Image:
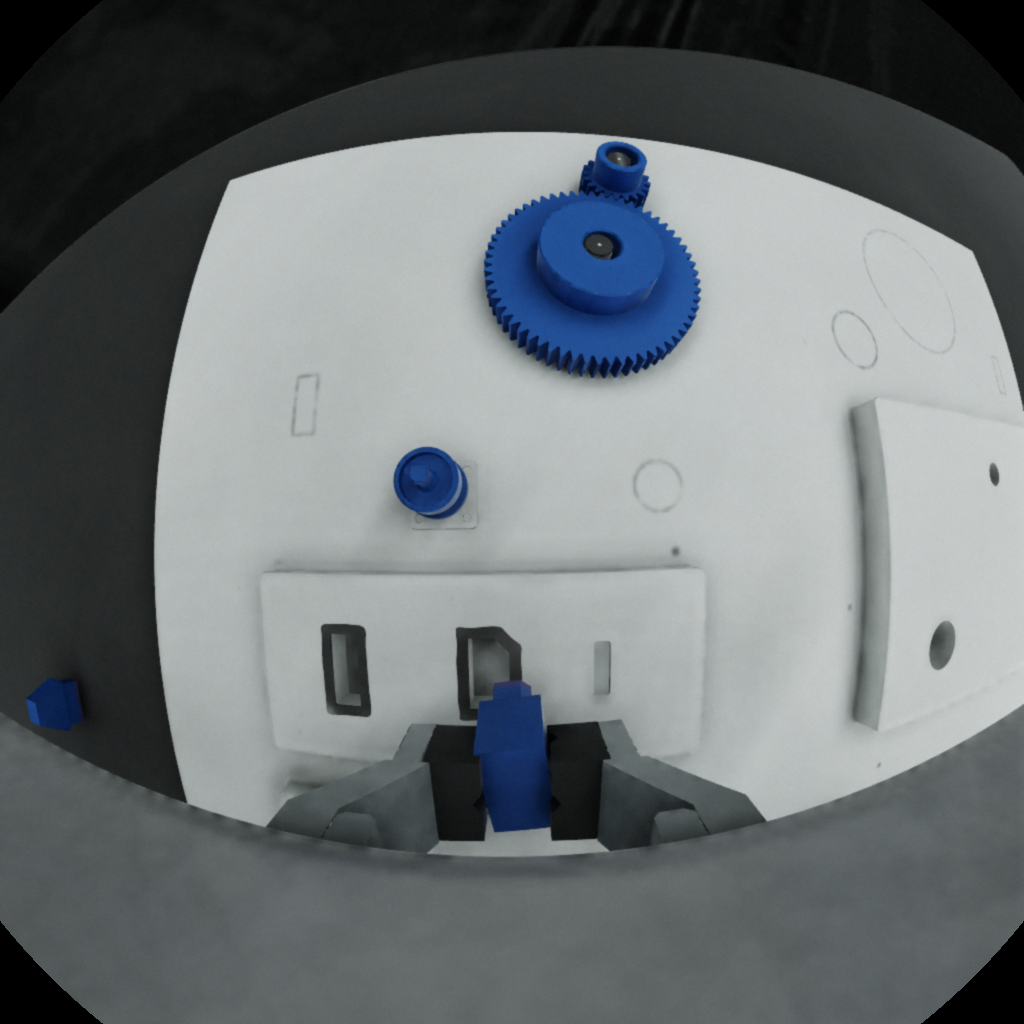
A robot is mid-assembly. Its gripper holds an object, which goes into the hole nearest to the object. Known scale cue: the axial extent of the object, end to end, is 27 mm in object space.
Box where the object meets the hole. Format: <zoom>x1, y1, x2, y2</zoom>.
<zoom>380, 540, 640, 800</zoom>
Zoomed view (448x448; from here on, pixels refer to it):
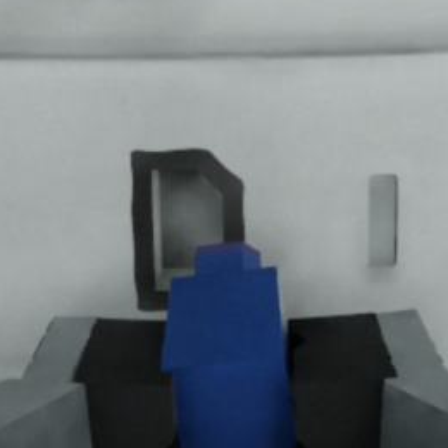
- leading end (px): [236, 295]
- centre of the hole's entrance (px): [187, 232]
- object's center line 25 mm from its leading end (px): [237, 426]
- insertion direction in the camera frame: [0.01, 0.09, 1.00]
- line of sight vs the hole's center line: 16°
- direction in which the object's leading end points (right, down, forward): [0.01, -0.17, 0.99]
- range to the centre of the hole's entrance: 11.2 cm

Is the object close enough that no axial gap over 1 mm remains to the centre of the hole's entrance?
no
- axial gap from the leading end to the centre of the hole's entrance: 8.8 mm
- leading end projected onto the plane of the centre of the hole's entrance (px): [236, 274]

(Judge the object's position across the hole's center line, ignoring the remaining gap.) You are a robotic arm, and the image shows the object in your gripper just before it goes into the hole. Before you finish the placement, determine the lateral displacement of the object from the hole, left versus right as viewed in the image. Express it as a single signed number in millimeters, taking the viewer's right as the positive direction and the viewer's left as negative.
+7.4 mm

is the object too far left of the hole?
no

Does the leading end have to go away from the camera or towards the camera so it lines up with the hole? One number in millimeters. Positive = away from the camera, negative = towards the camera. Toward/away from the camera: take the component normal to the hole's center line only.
-5.6

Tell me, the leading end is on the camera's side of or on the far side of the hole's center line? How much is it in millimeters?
far side, 5.6 mm

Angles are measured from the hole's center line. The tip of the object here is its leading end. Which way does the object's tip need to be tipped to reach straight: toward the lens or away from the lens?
Away from the lens, by 15°.

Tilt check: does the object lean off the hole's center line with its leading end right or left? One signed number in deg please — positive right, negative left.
-1
